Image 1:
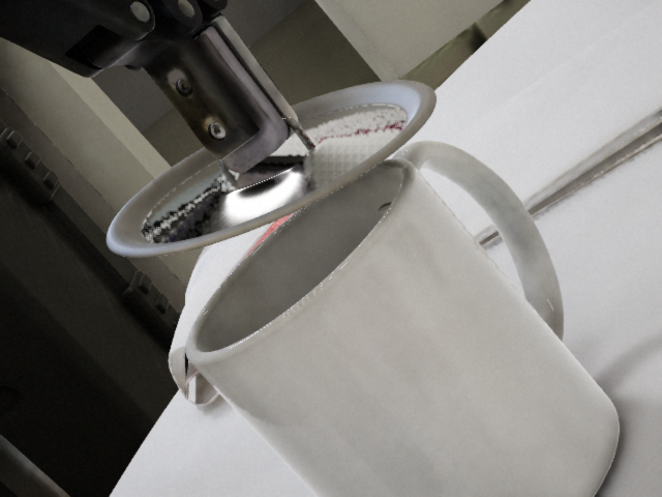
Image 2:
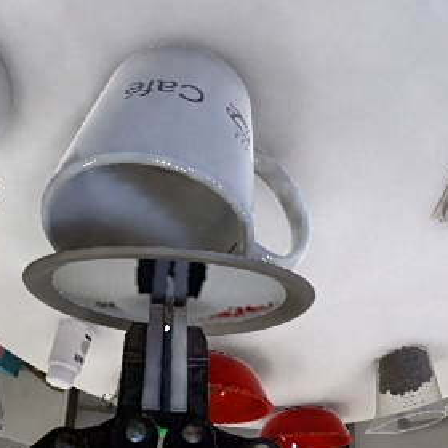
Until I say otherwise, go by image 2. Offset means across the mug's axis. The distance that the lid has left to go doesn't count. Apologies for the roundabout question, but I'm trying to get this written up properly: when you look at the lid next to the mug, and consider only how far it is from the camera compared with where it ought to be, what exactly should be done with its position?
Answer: Move it closer to the camera

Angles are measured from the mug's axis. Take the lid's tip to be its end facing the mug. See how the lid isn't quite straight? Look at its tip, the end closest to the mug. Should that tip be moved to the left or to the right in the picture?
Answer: Right

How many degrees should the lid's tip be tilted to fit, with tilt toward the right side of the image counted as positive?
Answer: 6.6°

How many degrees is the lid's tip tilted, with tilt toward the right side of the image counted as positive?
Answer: -6.6°

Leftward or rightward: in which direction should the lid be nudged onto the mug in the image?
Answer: Leftward

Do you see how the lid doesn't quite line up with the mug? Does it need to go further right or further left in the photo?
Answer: It needs to go further left.

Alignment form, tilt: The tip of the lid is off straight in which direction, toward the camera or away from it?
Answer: The tip is off straight by 14.8° toward the camera.
